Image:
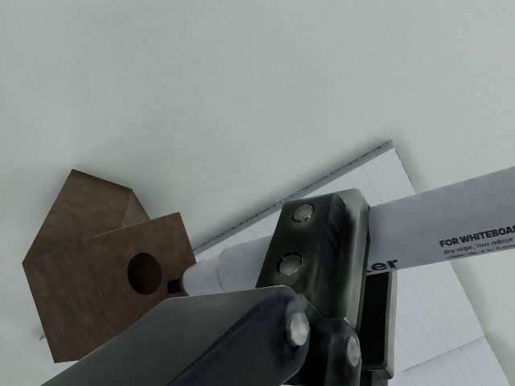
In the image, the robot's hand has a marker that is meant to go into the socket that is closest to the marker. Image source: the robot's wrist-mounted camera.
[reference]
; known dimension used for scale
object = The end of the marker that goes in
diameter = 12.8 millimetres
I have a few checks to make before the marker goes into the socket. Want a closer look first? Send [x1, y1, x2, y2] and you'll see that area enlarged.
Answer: [100, 146, 340, 386]
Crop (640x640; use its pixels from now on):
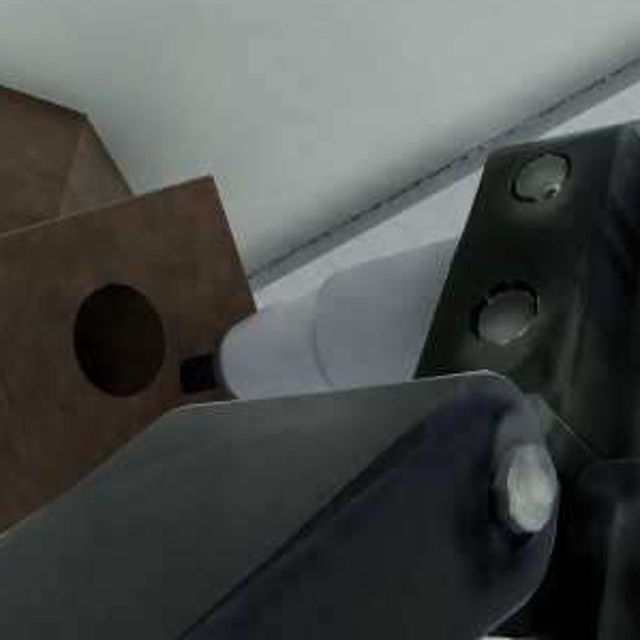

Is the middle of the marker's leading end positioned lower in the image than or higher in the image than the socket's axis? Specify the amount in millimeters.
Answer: lower, 6.5 mm

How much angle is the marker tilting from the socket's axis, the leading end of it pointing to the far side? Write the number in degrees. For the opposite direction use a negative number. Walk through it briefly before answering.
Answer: If it were straight, the marker would be seen about 42° from end-on
It's seen about 47° from end-on
Its rear end leans 47 - 42 = 5° to the far side, so its leading end points to the near side
=> -5

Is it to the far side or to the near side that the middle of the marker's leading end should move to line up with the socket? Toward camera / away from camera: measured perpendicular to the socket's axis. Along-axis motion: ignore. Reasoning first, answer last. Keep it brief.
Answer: Leading end at (182, 378), socket at (120, 339)
Gap along the axis ≈ 0.9 mm
Pushed straight in, it lands at (177, 379)
Its miss has a component of 47.5 px to the far side
Scale that way ≈ 6.33 px/mm
Offset = 47.5 / 6.33 = 7.5 mm
=> near side
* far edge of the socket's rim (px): (163, 329)
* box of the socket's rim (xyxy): [73, 283, 165, 396]
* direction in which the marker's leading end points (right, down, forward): [-0.84, 0.28, 0.48]
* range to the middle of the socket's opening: 14.9 cm
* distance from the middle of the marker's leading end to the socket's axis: 9.9 mm
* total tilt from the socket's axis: 6 degrees
